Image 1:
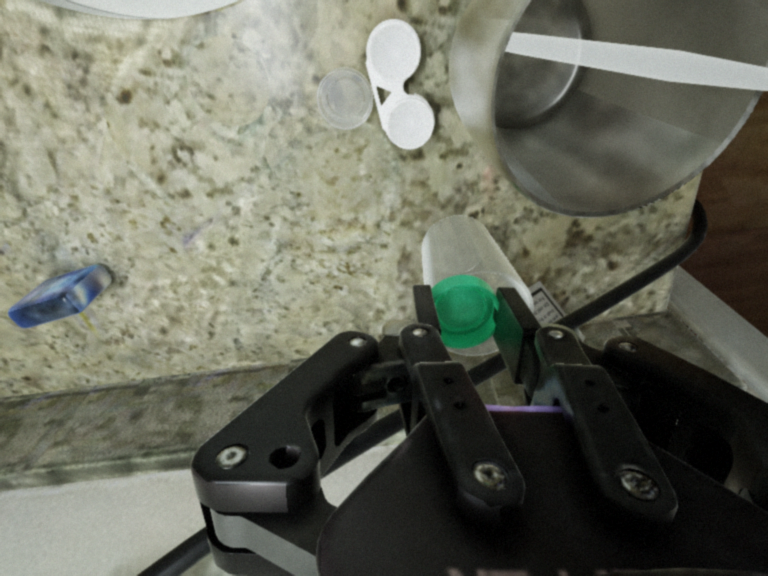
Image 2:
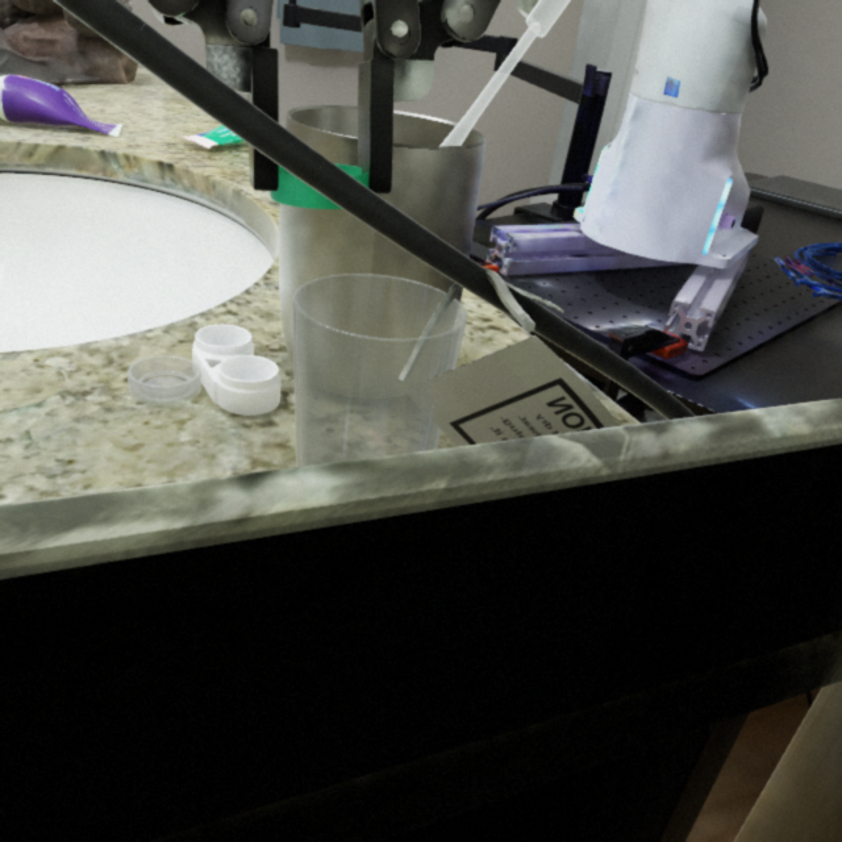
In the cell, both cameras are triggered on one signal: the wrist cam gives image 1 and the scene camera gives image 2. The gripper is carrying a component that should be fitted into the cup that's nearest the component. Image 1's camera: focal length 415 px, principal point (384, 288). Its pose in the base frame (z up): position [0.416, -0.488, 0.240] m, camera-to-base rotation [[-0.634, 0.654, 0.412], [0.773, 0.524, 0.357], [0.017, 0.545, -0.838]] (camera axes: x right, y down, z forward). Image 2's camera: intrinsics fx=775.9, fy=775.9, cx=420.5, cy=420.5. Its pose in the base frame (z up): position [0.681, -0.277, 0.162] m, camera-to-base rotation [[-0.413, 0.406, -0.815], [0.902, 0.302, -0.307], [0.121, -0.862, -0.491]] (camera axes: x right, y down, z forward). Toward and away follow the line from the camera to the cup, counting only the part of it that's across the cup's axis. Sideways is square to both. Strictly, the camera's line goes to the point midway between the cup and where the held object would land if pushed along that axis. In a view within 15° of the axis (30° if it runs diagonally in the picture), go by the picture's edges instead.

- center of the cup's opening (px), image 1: (480, 316)
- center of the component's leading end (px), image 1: (459, 306)
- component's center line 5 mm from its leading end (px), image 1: (461, 312)
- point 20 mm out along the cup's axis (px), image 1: (489, 342)
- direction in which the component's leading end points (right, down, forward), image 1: [0.02, -0.47, 0.88]
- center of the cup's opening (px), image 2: (381, 303)
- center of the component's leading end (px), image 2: (320, 200)
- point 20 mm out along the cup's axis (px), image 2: (387, 239)
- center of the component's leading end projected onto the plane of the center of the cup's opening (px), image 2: (315, 275)
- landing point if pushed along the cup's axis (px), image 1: (451, 276)
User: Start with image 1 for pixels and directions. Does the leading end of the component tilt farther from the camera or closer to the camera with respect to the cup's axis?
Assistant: farther
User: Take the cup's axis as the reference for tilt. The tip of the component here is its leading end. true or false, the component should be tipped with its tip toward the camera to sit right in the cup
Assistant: true
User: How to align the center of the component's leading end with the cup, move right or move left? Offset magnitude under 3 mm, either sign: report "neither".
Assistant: right
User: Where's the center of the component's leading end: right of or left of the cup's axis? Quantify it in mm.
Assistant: left, 7.2 mm
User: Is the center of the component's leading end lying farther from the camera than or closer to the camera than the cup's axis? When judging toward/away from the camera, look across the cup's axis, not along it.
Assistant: closer
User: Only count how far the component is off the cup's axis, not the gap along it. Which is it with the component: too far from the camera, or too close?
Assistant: Too close to the camera, 27.9 mm.
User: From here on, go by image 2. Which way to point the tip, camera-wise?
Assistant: Away from the camera.
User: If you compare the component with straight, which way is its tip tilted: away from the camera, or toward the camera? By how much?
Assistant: Toward the camera, 5 degrees
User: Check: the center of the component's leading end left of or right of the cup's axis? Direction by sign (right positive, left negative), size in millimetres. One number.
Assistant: -20.9
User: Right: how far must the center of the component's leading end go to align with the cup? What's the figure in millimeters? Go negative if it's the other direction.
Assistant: 20.9
